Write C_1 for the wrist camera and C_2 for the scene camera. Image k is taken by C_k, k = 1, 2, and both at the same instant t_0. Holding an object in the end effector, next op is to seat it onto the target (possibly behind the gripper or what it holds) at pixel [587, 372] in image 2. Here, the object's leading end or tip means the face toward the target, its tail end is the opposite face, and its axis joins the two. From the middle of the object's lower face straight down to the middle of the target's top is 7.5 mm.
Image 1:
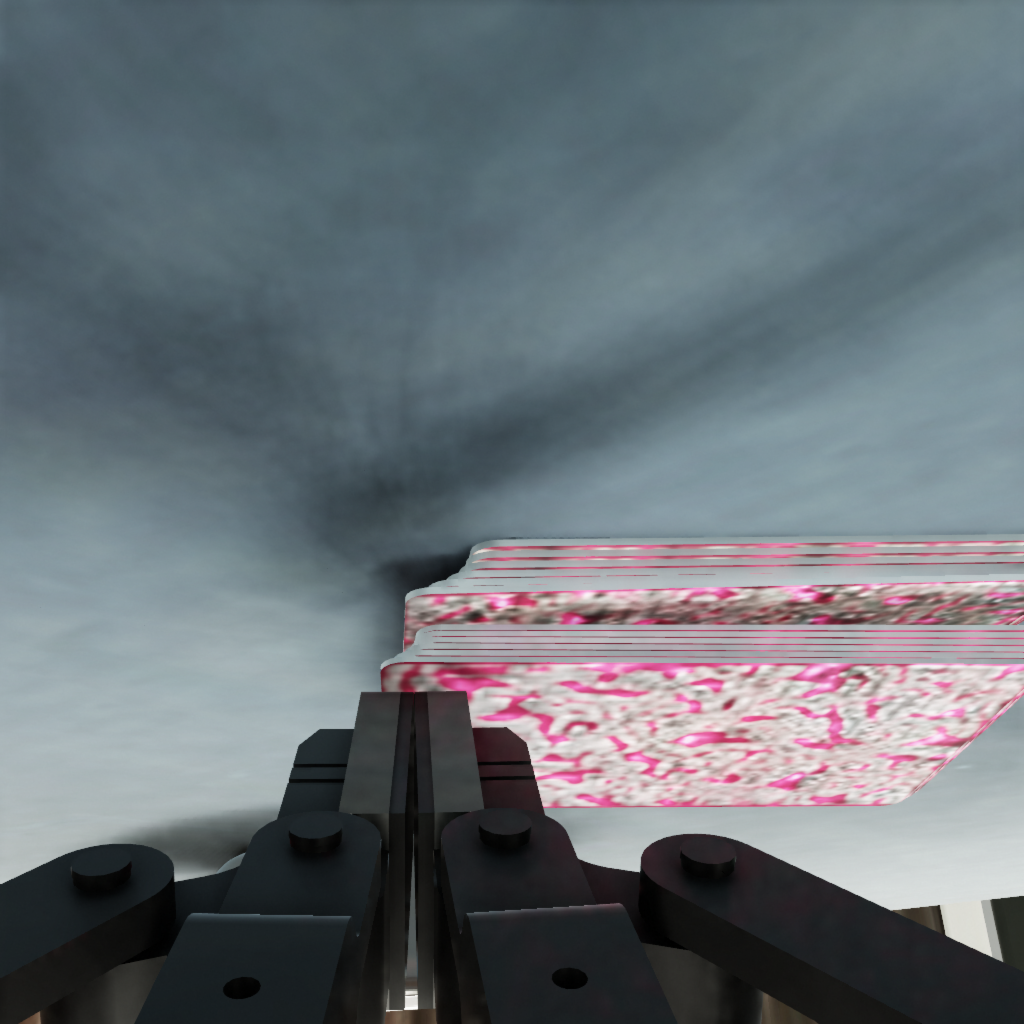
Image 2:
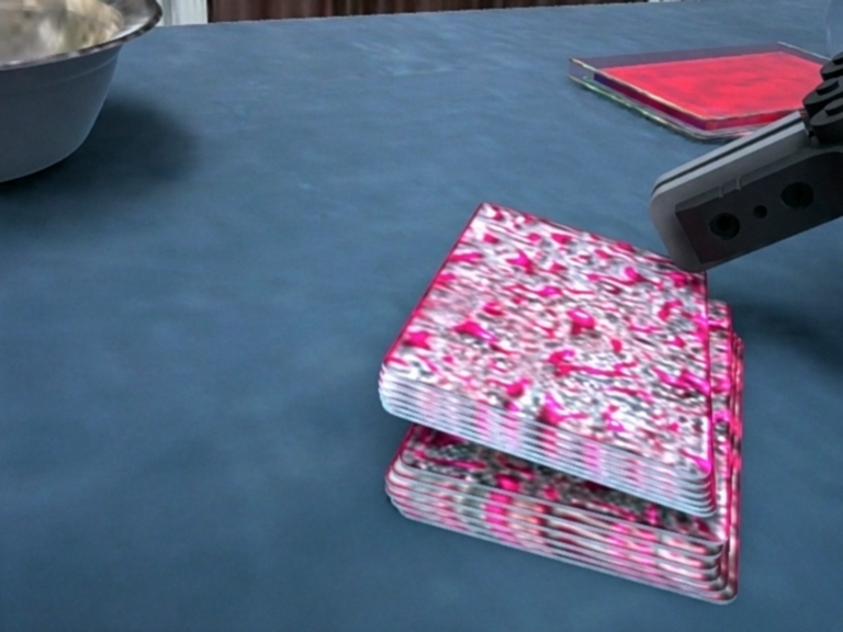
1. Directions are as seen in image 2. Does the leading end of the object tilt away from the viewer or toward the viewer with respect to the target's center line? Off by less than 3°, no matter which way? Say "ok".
ok
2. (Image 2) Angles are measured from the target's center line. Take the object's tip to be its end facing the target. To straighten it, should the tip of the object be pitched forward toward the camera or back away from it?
The tip should be pitched back away from the camera.
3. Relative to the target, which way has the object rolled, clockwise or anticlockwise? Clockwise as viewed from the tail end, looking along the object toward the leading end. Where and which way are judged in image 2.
anticlockwise
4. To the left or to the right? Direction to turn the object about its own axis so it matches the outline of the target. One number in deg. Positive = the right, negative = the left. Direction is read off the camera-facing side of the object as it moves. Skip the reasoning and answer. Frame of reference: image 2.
-2
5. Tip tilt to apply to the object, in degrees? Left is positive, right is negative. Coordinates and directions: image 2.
-8°
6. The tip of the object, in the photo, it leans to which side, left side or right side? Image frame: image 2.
left
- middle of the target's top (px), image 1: [705, 654]
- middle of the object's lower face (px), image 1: [707, 712]
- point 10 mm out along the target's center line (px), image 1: [713, 720]
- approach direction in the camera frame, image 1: [-0.06, -0.91, 0.40]
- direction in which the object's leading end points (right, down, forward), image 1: [-0.03, -0.85, 0.53]
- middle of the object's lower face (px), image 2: [569, 339]
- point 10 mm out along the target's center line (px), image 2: [595, 332]
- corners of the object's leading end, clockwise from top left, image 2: [476, 223], [705, 292], [715, 522], [373, 408]
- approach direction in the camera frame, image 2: [-0.06, 0.86, 0.51]
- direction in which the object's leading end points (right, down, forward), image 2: [-0.20, 0.84, 0.50]
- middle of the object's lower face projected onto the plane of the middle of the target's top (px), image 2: [564, 369]
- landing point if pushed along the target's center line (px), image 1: [701, 664]
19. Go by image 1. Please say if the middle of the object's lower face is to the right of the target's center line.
no
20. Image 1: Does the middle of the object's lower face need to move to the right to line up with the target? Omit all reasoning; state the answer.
yes
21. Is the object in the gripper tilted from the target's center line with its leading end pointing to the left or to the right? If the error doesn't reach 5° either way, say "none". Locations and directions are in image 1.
none
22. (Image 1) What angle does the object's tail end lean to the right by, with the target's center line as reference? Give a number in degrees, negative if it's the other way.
0
